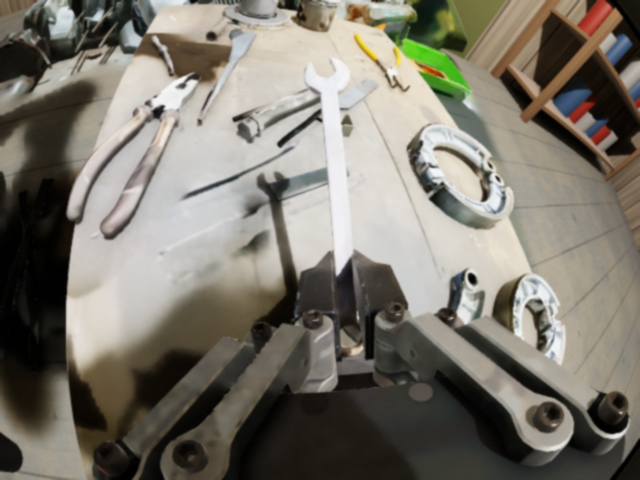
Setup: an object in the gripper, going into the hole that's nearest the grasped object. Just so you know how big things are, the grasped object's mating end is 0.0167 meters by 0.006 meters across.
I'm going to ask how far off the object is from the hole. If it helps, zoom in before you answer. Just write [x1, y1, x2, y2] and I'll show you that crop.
[230, 220, 420, 410]
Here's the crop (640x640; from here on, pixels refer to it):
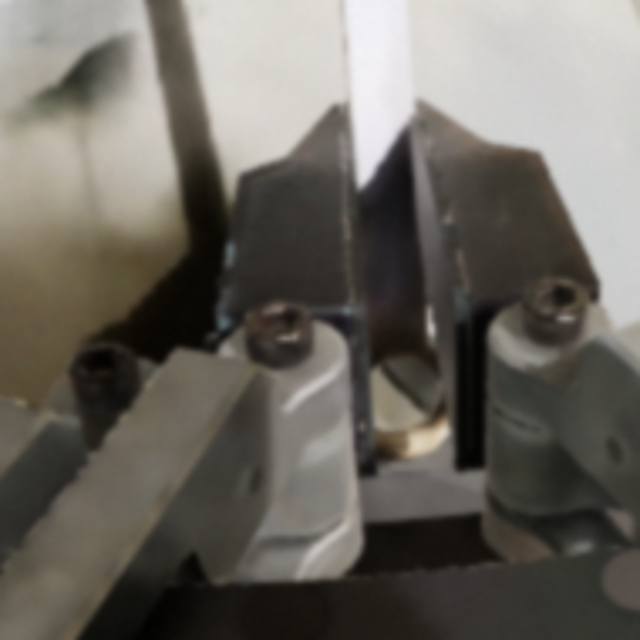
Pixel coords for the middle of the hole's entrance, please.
(399, 460)
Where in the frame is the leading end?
(400, 454)
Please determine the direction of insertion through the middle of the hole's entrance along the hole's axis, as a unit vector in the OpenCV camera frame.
[0.08, 0.99, -0.08]
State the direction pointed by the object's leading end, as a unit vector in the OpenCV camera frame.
[0.06, 1.00, -0.07]
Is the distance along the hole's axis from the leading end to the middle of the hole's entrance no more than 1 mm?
Yes
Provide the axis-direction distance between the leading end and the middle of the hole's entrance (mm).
0 mm
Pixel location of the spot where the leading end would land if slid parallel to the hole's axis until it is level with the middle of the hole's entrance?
(400, 456)
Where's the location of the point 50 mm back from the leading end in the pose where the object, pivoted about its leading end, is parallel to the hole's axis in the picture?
(371, 81)
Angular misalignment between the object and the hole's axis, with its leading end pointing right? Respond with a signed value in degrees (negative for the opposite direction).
-1
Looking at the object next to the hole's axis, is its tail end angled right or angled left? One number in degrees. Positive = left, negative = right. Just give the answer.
-1
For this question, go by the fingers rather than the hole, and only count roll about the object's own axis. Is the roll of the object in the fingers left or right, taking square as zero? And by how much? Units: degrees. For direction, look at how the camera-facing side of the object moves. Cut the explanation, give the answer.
Right, 4 degrees
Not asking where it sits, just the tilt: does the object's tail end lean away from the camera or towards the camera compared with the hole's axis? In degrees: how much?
Towards, 1 degree
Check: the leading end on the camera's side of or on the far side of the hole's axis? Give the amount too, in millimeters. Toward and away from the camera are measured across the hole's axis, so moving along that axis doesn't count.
Far side, 2 mm
